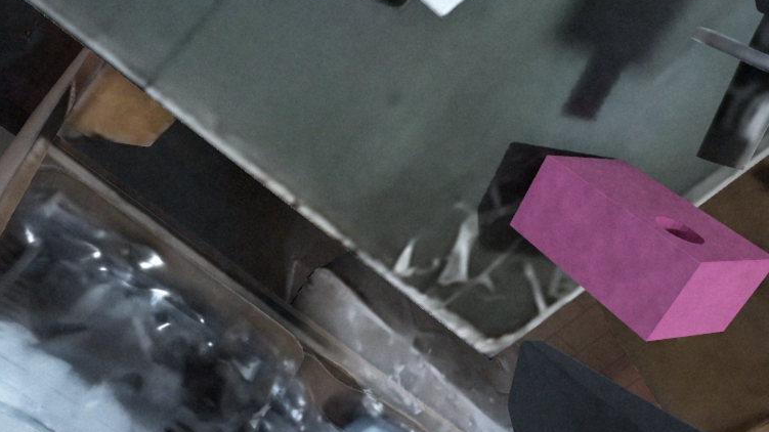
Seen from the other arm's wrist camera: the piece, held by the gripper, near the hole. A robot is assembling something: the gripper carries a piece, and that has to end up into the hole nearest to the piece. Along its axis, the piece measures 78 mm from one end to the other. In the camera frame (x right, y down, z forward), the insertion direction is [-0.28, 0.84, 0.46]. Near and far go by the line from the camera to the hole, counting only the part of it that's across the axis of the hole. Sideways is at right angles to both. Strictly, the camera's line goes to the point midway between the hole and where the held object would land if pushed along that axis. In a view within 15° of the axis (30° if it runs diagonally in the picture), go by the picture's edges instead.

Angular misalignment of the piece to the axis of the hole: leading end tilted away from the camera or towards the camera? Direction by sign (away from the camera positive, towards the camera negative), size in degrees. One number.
-7
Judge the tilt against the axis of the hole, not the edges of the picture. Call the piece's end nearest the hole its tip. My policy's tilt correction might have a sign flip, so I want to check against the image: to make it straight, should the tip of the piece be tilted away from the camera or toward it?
The tip should be tilted away from the camera.
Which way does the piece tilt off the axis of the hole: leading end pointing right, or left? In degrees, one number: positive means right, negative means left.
7
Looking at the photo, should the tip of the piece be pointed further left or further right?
It should be pointed further left.
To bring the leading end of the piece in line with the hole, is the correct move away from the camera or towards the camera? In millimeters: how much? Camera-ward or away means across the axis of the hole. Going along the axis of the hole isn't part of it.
Away, 1 mm
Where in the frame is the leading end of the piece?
(719,163)
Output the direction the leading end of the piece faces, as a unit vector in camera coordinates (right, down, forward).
[-0.25, 0.92, 0.31]
